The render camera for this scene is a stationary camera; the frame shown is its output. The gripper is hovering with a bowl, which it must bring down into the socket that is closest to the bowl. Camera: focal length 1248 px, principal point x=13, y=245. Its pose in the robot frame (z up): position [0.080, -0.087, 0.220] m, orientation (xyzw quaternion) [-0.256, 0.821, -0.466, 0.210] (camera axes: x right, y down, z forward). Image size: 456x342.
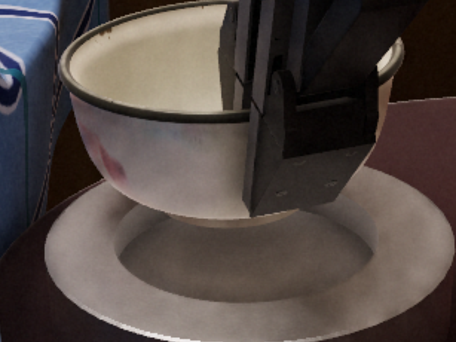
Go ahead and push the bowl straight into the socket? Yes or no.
No. Move the bowl 3.7 mm to the right and 26.7 mm toward the viewer. Then push it straight in.

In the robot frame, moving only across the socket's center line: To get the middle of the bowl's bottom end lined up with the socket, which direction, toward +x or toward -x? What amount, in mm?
-x, 16.5 mm

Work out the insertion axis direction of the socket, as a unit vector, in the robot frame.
[0.00, 0.00, -1.00]

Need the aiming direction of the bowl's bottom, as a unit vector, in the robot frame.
[-0.01, 0.01, -1.00]

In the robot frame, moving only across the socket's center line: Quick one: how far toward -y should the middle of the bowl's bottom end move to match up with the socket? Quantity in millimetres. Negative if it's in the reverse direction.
-21.2

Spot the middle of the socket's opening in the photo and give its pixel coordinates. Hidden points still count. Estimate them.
x=243, y=234

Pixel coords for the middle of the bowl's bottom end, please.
x=230, y=192

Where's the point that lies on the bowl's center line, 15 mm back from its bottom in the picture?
x=229, y=152

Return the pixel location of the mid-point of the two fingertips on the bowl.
x=282, y=181

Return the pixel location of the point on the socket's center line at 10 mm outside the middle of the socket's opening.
x=242, y=206

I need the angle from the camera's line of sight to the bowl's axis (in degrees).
64°

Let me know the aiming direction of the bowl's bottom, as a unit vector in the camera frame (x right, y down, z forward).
[0.11, 0.88, 0.46]

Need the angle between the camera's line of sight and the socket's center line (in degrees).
61°

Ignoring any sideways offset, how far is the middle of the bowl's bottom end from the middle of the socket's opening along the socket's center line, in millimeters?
1.3 mm

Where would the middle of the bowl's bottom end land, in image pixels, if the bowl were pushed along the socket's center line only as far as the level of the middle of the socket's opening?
x=230, y=196

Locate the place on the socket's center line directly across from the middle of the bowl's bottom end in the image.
x=243, y=230

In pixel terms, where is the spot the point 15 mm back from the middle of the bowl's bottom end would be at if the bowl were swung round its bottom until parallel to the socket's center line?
x=229, y=152
